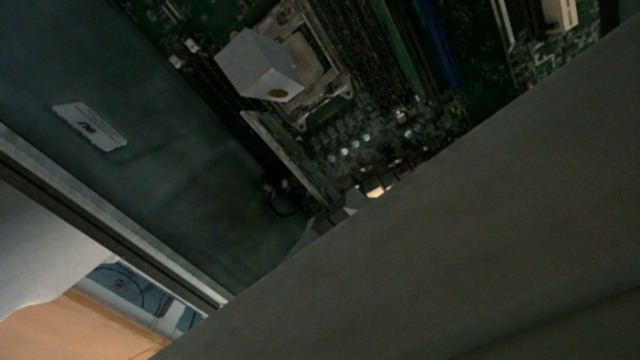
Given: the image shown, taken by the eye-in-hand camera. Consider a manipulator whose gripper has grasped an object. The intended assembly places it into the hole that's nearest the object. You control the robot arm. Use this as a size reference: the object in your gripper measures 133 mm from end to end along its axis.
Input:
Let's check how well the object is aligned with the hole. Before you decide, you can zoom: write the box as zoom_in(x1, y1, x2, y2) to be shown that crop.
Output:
zoom_in(90, 0, 410, 320)
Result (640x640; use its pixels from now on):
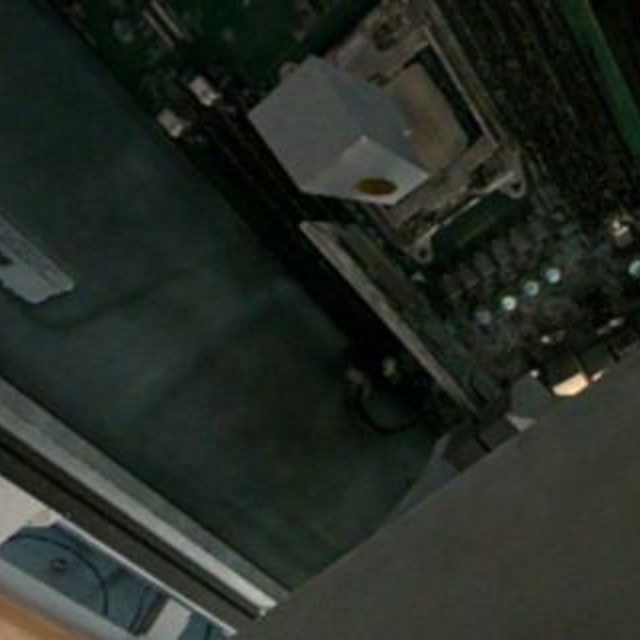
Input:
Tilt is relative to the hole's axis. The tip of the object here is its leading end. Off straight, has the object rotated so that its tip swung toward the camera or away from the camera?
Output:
Away from the camera
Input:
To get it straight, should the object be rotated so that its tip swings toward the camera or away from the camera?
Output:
Toward the camera
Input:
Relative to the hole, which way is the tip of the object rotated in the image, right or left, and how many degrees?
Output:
Left, 6 degrees
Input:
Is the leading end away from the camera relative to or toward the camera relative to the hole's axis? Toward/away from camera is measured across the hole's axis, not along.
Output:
toward
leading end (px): (331, 225)
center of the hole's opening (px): (379, 187)
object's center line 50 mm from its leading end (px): (462, 373)
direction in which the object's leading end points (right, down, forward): [-0.66, -0.75, -0.12]
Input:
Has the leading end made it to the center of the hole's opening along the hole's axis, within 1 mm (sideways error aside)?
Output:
no
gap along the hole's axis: 7 mm
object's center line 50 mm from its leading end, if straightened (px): (445, 384)
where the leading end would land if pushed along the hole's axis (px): (315, 201)
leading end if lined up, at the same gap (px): (392, 207)
